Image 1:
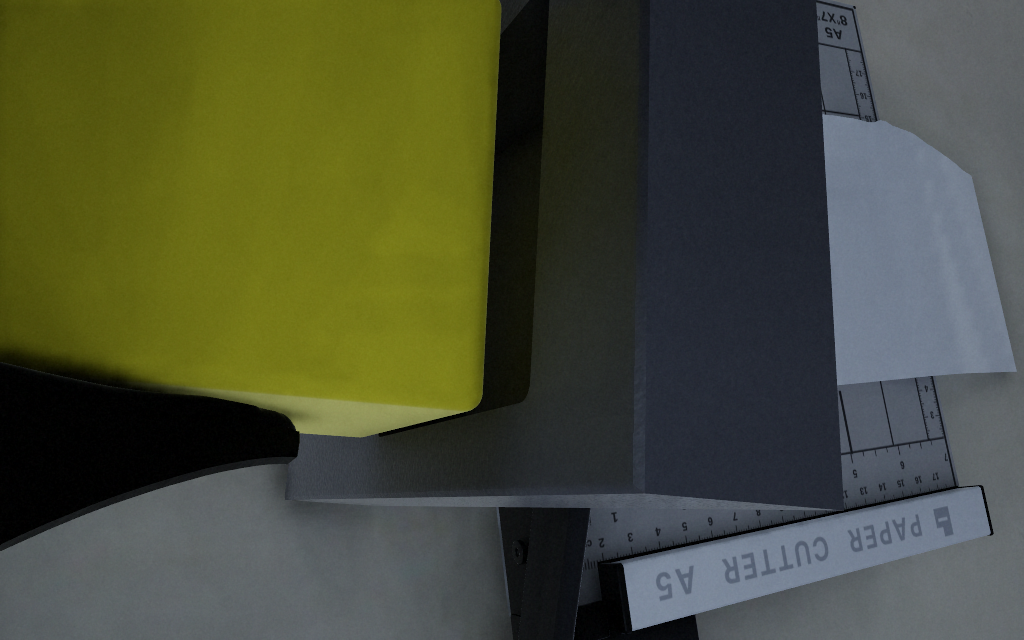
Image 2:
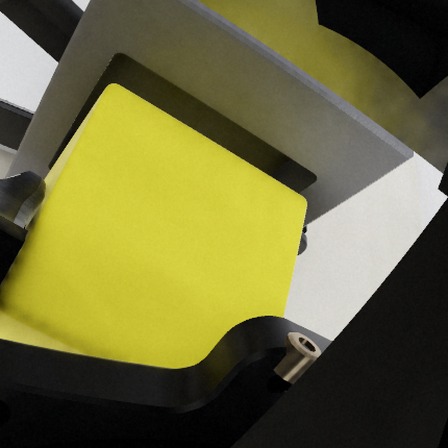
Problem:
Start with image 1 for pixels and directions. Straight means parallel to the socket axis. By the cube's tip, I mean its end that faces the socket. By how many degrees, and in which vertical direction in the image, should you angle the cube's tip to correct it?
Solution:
2° down

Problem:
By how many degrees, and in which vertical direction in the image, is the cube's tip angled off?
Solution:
2° up

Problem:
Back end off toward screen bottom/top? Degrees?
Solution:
Toward screen bottom, 2°

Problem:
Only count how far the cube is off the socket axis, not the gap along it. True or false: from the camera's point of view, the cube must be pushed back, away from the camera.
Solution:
False

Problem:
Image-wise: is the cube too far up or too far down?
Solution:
Too far down

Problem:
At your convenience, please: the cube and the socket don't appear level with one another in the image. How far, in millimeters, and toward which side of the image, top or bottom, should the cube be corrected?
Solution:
Toward the top, 2.3 mm

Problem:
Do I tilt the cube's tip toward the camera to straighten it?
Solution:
No.

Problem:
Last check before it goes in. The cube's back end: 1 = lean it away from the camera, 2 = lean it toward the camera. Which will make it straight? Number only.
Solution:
2

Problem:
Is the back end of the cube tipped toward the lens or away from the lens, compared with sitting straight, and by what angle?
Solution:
Away from the lens, 2°
